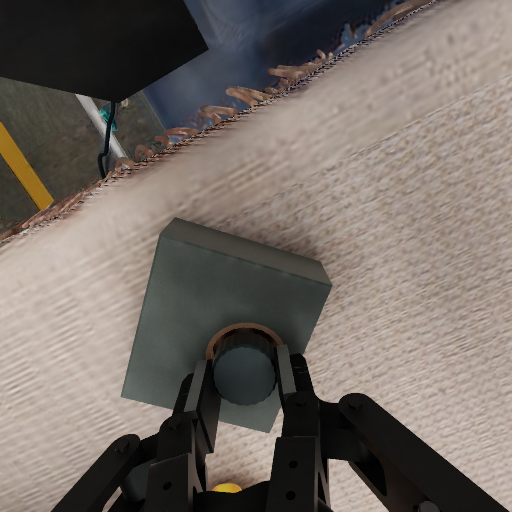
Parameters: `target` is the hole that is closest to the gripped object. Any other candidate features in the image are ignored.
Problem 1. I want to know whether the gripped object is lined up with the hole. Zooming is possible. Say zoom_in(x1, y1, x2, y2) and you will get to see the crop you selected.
zoom_in(180, 270, 310, 400)
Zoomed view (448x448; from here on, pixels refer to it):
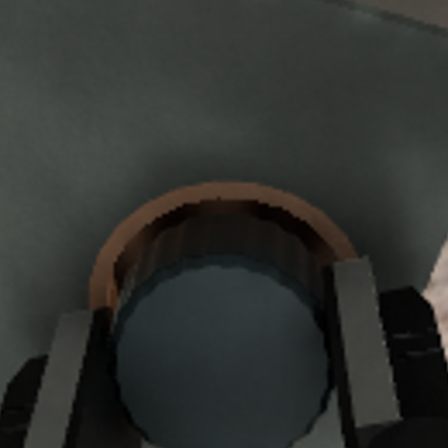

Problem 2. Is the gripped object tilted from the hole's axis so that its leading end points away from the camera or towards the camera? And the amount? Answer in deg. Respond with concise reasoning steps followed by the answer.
If it were straight, the gripped object would be seen about 36° from end-on
It's seen about 25° from end-on
Its back end leans 36 - 25 = 11° towards the camera, so its leading end points away from the camera
Answer: Away, 11°
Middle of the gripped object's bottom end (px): (227, 316)
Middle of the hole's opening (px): (228, 304)
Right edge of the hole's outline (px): (350, 308)
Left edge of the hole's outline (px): (106, 301)
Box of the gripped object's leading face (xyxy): [118, 212, 336, 418]
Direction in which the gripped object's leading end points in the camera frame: [0.02, -0.15, 0.99]
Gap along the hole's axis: 3.3 mm
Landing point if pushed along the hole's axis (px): (227, 302)
